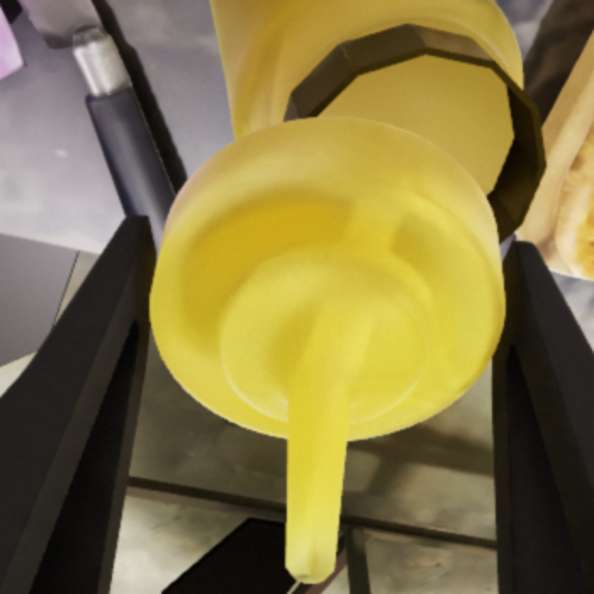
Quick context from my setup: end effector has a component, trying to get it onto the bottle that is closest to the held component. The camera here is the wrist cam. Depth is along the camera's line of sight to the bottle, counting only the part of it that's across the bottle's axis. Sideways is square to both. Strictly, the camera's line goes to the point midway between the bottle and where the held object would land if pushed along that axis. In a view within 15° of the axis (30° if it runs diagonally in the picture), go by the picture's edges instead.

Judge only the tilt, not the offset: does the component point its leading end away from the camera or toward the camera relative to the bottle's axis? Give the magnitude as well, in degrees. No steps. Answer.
Toward, 4°

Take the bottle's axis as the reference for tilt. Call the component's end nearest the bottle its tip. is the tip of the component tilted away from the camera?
no

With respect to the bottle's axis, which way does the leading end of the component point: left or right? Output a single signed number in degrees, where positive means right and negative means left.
14
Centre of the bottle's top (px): (418,176)
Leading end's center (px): (327,258)
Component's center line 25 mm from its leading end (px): (321,378)
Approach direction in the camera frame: [-0.14, -0.49, 0.86]
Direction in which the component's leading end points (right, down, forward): [0.06, -0.62, 0.78]
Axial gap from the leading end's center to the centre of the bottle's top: 21.7 mm
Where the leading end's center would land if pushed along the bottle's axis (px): (307,194)
